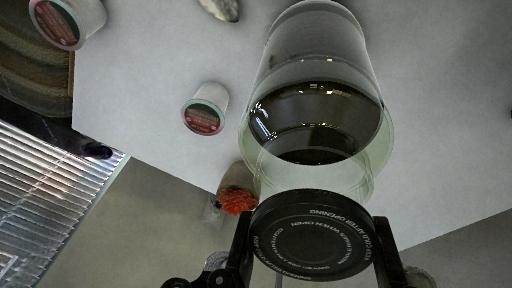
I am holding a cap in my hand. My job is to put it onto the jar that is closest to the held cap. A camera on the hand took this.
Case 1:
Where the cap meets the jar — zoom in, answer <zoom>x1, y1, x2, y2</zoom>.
<zoom>200, 58, 430, 288</zoom>
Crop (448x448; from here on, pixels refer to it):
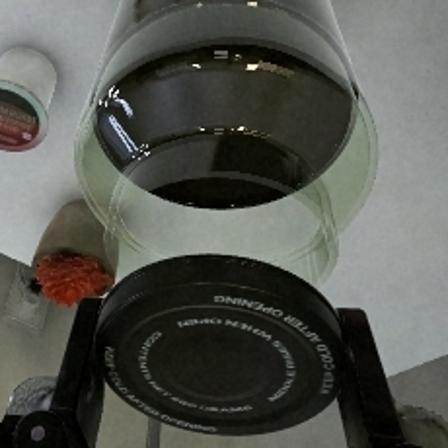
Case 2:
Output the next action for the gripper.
Swing the cap's rear end 7° away from the camera, pivoting on its leading end. Move the cap 25.3 mm towards the camera. Then slide it straight on.
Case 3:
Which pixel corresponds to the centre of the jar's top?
(215, 254)
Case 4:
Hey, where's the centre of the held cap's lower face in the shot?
(214, 340)
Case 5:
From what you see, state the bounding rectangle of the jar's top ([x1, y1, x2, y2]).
[103, 169, 338, 317]
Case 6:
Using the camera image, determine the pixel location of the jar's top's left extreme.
(103, 249)
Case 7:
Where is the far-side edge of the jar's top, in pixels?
(215, 317)
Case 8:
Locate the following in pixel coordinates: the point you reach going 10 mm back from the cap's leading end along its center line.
(214, 371)
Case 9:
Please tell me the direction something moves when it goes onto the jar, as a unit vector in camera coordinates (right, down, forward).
[0.16, -0.67, 0.73]
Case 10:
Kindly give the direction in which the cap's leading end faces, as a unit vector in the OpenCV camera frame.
[0.16, -0.57, 0.81]
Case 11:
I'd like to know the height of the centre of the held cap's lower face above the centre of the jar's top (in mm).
10.3 mm
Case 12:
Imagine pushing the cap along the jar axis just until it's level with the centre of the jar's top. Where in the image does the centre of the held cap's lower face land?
(215, 308)
